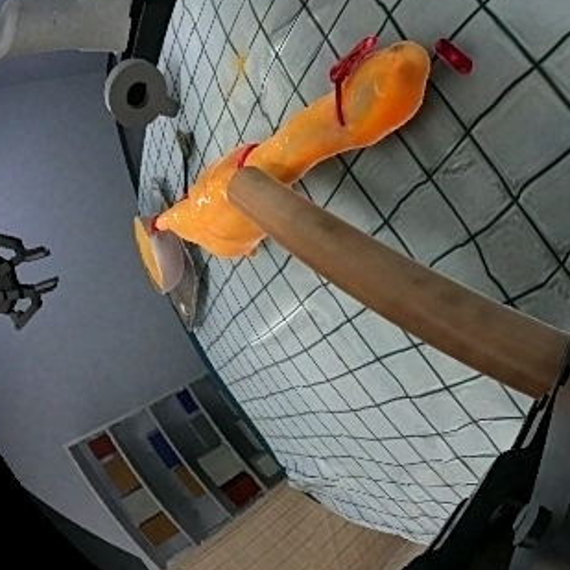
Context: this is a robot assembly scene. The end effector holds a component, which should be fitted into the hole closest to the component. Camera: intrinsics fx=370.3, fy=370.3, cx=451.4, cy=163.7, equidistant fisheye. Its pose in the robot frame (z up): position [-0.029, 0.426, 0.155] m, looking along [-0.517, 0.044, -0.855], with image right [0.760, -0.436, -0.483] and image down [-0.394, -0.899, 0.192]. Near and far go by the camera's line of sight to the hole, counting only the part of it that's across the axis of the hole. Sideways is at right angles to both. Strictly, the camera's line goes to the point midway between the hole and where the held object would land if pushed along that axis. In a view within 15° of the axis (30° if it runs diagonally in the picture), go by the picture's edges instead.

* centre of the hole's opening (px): (138, 95)
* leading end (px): (245, 187)
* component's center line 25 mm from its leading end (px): (270, 205)
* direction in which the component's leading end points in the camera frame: [-0.86, -0.34, 0.39]
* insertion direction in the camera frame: [-0.85, -0.34, 0.41]
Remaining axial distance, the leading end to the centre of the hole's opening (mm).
Unclear from this far: roughly 252 to 298 mm. A closer look would settle it.
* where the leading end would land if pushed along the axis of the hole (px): (137, 94)
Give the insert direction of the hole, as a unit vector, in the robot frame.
[-0.72, 0.69, 0.00]
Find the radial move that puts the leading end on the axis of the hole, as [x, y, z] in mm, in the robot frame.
[-0.7, -0.7, -1.4]
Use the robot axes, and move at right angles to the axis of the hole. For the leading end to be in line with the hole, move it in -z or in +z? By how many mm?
Can't tell exactly from this view: probably between 7 mm -z and 3 mm +z. A closer look or another angle would help.
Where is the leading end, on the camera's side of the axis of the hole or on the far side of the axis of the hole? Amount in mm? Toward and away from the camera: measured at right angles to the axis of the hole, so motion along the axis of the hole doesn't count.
Can't tell exactly from this view: probably between 6 mm to the camera's side and 4 mm to the far side. I'd look again from closer, or from another side.
